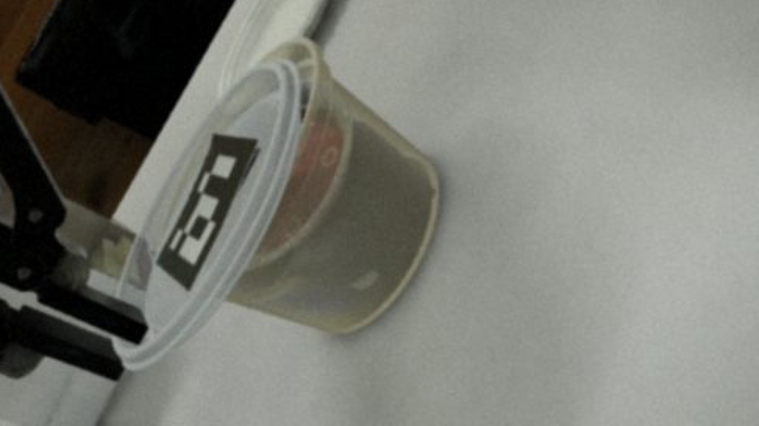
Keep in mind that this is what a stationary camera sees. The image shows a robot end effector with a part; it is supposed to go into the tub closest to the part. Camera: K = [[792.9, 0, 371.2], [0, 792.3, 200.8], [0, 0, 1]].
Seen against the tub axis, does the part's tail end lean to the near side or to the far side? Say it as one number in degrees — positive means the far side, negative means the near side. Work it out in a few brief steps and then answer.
Leading end at (218, 215)
10 mm back along its center line: (194, 203)
If it were straight, that would be at (194, 203)
The difference has a component of 0.2 px to the far side
At about 0.82 px/mm, that's 0.2 / 0.82 = 0.2 mm
Its tail end leans asin(0.2 / 10) = 1° that way, so its leading end points to the near side
Answer: 1
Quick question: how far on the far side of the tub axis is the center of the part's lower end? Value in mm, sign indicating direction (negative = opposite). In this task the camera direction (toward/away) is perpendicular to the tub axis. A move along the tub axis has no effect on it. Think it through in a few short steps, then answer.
Leading end at (218, 215), tub at (229, 162)
Gap along the axis ≈ 2.6 mm
Pushed straight in, it lands at (225, 218)
Its miss has a component of 22.8 px to the near side
Scale that way ≈ 0.83 px/mm
Offset = 22.8 / 0.83 = 27.5 mm
Answer: -27.5
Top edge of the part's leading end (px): (287, 88)
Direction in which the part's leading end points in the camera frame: [0.78, 0.44, 0.44]
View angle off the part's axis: 73°
